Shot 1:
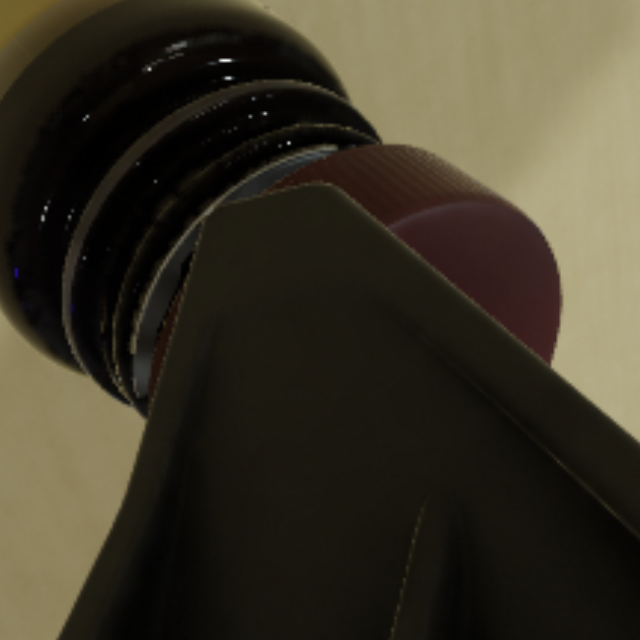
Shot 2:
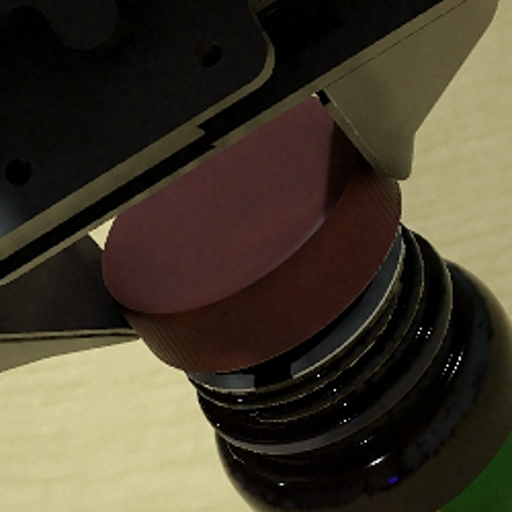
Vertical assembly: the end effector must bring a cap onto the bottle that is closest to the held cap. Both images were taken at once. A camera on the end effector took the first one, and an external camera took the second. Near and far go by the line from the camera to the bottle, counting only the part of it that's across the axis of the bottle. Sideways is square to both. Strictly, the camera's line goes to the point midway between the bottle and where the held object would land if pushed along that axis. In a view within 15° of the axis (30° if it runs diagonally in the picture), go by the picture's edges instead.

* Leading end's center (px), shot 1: (329, 335)
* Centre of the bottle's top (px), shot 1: (298, 312)
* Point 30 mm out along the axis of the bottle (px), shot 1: (501, 506)
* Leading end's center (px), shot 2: (269, 258)
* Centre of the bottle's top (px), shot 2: (281, 282)
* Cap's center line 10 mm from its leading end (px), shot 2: (231, 207)
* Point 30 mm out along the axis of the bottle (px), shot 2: (168, 133)
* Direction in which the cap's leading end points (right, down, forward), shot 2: [0.50, 0.64, 0.59]
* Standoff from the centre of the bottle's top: 4 mm
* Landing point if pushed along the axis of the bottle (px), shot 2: (284, 278)
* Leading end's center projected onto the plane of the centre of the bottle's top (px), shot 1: (304, 311)
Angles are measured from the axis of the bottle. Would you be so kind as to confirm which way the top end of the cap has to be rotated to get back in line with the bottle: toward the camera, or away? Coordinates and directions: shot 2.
Toward
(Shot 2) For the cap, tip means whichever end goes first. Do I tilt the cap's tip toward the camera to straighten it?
No.
